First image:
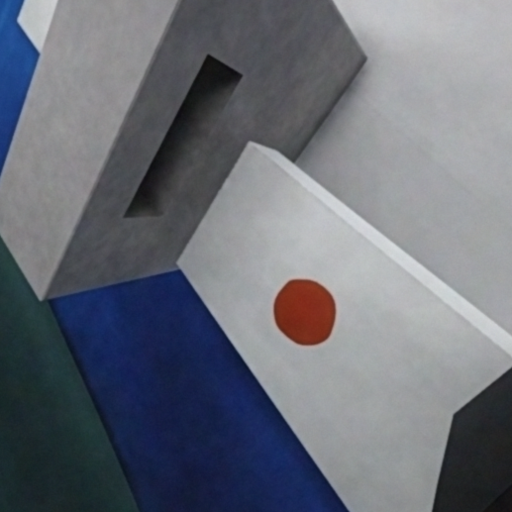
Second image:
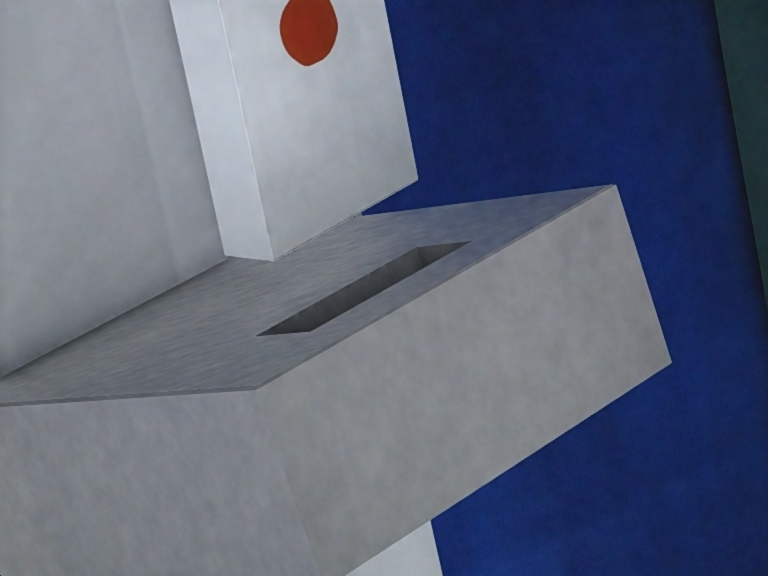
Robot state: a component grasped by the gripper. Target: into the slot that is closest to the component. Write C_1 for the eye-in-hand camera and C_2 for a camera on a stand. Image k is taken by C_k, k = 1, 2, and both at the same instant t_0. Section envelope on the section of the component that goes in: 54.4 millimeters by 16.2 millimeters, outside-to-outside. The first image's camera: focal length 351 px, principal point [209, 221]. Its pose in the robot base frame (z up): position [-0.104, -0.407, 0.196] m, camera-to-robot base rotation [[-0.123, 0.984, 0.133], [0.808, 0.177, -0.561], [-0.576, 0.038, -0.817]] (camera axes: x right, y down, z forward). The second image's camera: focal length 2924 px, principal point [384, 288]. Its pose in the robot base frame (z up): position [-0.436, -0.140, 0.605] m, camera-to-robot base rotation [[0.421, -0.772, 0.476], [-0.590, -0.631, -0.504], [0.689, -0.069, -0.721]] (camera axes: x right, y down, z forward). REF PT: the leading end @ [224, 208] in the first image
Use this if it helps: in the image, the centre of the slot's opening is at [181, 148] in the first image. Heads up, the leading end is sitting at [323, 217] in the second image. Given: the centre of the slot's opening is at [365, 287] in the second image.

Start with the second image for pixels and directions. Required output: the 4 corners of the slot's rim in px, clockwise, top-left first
[254, 336], [416, 247], [472, 240], [310, 331]

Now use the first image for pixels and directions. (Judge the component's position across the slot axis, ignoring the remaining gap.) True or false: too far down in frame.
True

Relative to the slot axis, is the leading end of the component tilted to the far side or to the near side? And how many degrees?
far side, 10°

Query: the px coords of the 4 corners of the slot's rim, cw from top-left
[207, 53], [243, 75], [162, 216], [122, 217]

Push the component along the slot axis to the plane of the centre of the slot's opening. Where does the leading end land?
[199, 186]

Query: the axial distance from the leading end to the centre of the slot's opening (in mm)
14.5 mm

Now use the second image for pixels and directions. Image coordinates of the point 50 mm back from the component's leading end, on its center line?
[283, 20]

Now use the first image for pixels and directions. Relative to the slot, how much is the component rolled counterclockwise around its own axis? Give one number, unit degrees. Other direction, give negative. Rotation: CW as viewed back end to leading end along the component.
2

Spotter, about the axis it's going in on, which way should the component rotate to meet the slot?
Clockwise

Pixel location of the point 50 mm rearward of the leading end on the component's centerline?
[319, 311]

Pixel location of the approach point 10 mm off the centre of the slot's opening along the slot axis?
[200, 165]

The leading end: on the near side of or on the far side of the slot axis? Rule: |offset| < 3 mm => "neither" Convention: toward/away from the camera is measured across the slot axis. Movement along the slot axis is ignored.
far side

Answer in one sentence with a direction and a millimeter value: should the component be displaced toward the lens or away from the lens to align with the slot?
It should be displaced 25.1 mm toward the lens.

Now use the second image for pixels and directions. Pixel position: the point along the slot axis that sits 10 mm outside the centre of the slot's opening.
[352, 248]

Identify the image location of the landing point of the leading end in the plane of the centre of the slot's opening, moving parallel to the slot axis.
[342, 272]

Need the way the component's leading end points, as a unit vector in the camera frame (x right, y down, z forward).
[0.18, 0.92, 0.34]
